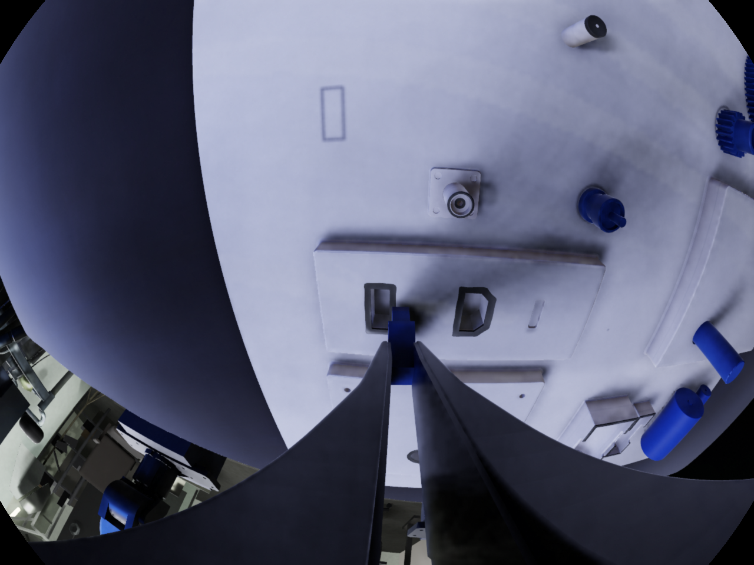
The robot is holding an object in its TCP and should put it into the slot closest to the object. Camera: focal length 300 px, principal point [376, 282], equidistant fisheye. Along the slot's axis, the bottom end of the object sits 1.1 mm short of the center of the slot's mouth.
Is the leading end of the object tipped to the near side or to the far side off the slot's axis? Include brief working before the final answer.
If it were straight, the object would be seen about 38° from end-on
It's seen about 42° from end-on
Its back end leans 42 - 38 = 4° to the far side, so its leading end points to the near side
Answer: near side

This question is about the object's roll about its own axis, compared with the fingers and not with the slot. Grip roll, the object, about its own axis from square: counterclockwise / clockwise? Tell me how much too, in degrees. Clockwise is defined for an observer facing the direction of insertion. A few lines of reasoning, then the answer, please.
Across its leading end, its midline runs from [391, 324] to [407, 324]
Square in the fingers, that would run from [391, 324] to [407, 324]
So it's rolled about 0°
Answer: 0°

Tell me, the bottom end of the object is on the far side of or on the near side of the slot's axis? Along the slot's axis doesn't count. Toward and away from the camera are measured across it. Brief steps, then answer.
Leading end at [399, 324], slot at [380, 310]
Gap along the axis ≈ 1.1 mm
Pushed straight in, it lands at [399, 323]
Its miss has a component of 9.9 px to the far side
Scale that way ≈ 2.03 px/mm
Offset = 9.9 / 2.03 = 4.9 mm
Answer: far side

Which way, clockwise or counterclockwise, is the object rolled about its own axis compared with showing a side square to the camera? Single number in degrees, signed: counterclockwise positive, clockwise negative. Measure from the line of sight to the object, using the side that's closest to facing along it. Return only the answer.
-4

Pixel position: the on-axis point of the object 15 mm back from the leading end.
[400, 352]

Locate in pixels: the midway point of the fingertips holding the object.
[399, 349]

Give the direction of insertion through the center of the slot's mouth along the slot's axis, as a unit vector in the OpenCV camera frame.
[0.12, -0.49, 0.86]

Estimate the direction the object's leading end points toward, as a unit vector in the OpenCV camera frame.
[0.03, -0.56, 0.83]
